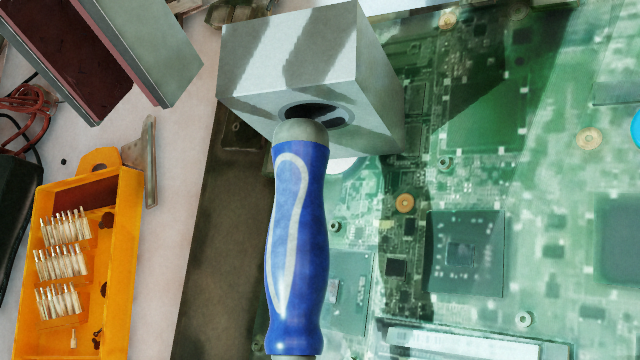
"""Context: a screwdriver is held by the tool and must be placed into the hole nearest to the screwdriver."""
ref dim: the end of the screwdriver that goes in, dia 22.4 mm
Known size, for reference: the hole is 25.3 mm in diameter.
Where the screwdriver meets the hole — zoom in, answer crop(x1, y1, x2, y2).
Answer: crop(110, 60, 400, 350)
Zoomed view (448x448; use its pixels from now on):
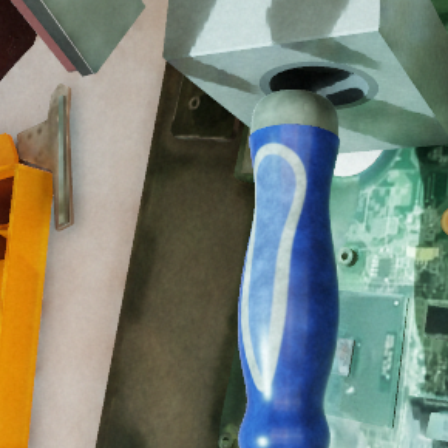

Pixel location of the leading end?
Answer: [296, 96]

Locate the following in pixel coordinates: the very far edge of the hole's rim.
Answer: [317, 106]

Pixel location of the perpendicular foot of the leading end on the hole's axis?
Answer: [318, 90]

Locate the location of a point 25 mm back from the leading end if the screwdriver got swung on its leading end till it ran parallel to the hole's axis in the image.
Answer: [291, 188]

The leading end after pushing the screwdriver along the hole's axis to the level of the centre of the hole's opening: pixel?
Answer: [296, 93]

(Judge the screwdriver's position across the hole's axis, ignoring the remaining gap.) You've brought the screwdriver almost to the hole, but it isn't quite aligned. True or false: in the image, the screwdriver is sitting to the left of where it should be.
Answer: True

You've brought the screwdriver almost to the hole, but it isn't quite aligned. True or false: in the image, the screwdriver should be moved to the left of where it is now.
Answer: False

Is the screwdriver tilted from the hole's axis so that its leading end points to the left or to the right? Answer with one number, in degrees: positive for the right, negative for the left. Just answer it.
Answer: -1

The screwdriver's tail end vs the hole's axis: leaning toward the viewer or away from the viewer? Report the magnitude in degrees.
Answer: 0°

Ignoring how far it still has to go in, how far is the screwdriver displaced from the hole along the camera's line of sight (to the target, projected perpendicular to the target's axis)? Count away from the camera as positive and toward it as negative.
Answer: +4.8 mm

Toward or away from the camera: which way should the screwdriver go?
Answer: Toward the camera
